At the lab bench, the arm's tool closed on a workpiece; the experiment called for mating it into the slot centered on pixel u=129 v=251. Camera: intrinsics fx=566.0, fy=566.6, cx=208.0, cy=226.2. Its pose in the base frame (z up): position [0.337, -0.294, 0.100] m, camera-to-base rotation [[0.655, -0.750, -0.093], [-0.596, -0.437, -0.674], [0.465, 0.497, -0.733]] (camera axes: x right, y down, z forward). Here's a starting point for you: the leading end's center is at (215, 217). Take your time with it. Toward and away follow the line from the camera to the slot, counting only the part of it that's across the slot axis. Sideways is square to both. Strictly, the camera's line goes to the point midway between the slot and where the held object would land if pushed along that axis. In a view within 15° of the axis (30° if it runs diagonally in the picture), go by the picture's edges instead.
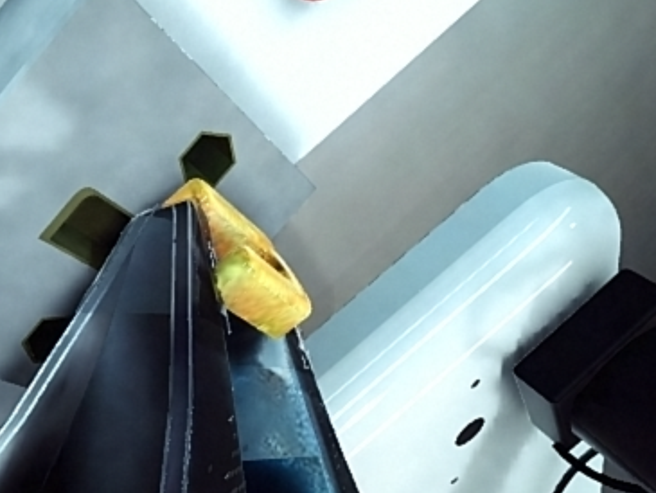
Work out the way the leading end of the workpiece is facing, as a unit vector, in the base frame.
[0.15, 0.09, -0.98]
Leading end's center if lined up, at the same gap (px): (144, 273)
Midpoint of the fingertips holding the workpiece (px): (206, 246)
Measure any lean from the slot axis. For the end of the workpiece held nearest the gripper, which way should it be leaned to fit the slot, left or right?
right
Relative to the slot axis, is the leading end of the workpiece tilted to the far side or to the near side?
Near side
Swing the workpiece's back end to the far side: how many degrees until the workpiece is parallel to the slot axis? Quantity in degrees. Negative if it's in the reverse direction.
-7
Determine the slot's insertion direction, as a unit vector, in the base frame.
[0.00, 0.00, -1.00]
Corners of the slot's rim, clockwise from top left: (89, 190), (197, 261), (162, 301), (48, 240)
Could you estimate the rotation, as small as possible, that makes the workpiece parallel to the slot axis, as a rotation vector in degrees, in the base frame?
[-5, 9, 0]
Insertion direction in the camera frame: [-0.46, -0.50, 0.73]
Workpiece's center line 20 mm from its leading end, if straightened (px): (284, 288)
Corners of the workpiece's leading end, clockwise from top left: (157, 200), (192, 168), (264, 232), (234, 257)
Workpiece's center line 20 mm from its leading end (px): (275, 307)
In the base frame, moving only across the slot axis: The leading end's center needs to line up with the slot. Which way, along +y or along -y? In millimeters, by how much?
+y, 3.6 mm
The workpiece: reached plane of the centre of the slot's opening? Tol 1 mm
No
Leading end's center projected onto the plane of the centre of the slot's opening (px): (197, 198)
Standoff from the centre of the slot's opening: 6.7 mm
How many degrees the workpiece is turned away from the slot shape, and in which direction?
2° clockwise
